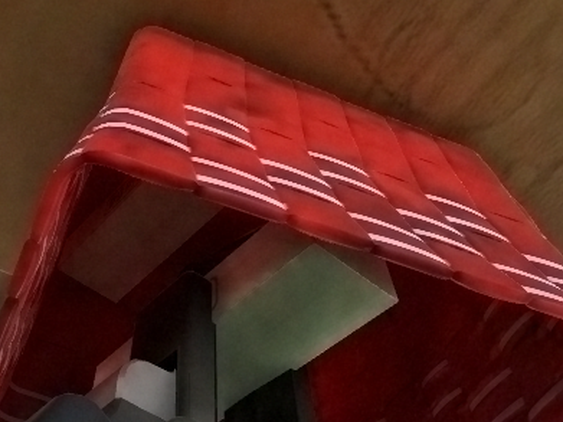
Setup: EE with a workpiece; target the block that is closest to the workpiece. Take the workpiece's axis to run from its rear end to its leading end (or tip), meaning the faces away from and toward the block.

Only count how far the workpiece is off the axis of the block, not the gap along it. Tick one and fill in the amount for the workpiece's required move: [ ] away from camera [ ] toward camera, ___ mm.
Away from camera, 14.6 mm
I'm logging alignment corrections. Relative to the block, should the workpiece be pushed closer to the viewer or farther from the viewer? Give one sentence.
It should be pushed farther from the viewer.
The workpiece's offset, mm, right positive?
21.8 mm
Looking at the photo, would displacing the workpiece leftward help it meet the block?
Yes
